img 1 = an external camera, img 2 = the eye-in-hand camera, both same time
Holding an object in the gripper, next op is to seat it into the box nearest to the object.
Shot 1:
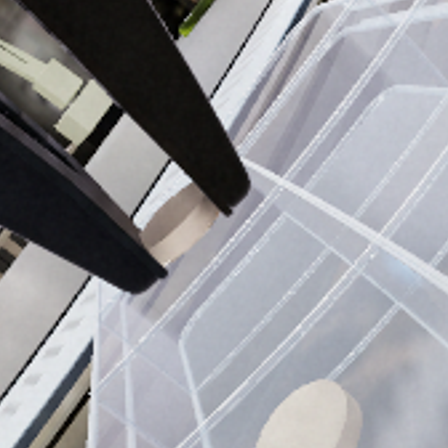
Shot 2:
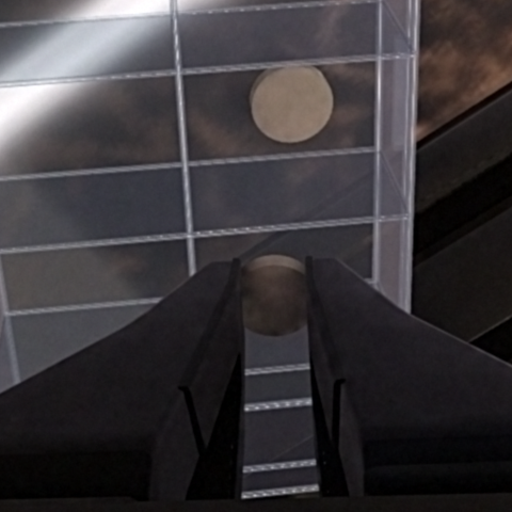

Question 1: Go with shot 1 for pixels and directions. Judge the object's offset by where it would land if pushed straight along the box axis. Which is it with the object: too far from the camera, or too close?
Too close to the camera, 4 mm.
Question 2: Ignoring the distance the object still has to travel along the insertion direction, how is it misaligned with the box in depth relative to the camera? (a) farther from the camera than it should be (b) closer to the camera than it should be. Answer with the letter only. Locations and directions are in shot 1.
b
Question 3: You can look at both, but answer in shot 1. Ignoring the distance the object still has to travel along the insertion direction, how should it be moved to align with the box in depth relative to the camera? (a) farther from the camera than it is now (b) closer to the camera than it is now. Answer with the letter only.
a
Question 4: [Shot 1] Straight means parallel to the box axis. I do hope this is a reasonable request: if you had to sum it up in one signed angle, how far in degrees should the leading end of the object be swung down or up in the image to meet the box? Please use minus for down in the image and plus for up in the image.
+5.8°
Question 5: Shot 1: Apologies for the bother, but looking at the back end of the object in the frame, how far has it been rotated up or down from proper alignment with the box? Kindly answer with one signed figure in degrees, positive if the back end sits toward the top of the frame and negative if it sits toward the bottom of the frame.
+5.8°
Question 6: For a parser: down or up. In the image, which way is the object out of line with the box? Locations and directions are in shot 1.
up
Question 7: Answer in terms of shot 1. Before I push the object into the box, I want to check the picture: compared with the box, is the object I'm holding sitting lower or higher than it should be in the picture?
higher
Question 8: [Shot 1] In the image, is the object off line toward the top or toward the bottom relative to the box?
Toward the top
